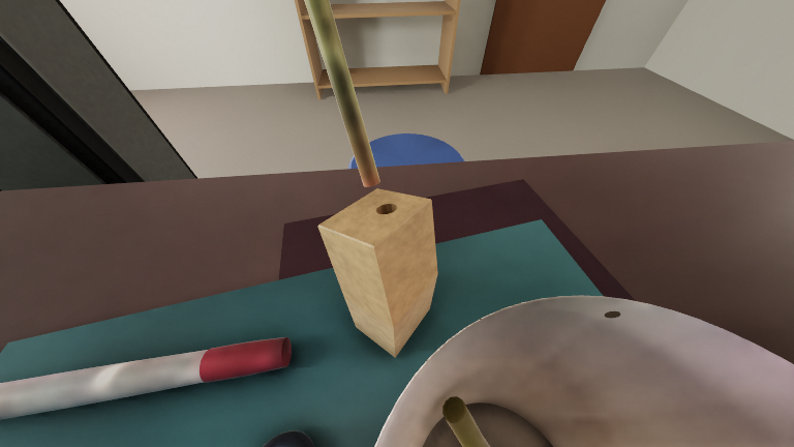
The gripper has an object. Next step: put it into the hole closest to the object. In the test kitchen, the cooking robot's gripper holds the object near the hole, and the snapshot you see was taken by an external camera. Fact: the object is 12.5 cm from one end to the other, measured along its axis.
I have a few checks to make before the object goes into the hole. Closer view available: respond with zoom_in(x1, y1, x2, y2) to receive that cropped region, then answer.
zoom_in(300, 100, 450, 250)
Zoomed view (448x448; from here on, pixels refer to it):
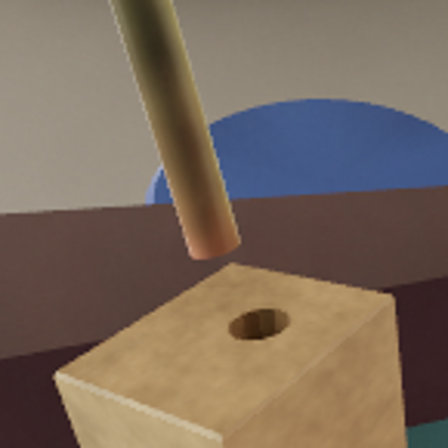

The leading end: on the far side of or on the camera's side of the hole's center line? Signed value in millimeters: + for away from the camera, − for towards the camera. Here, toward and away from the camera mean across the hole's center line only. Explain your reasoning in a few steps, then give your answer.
Leading end at (215, 248), hole at (259, 324)
Gap along the axis ≈ 5.7 mm
Pushed straight in, it lands at (224, 291)
Its miss has a component of 38.4 px away from the camera
Scale that way ≈ 3.87 px/mm
Offset = 38.4 / 3.87 = 9.9 mm
So: 9.9

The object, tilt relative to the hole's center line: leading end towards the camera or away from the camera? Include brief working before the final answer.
Leading end at (215, 248)
20 mm back along its center line: (162, 70)
If it were straight, that would be at (176, 68)
The difference has a component of 1.6 px away from the camera
At about 1.6 px/mm, that's 1.6 / 1.6 = 1.0 mm
Its rear end leans asin(1.0 / 20) = 3° that way, so its leading end points towards the camera
So: Towards

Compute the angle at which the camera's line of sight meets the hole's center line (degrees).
62°

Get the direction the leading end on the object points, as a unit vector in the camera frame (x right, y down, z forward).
[0.23, 0.85, 0.48]

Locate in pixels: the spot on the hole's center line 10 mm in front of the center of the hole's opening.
(242, 239)
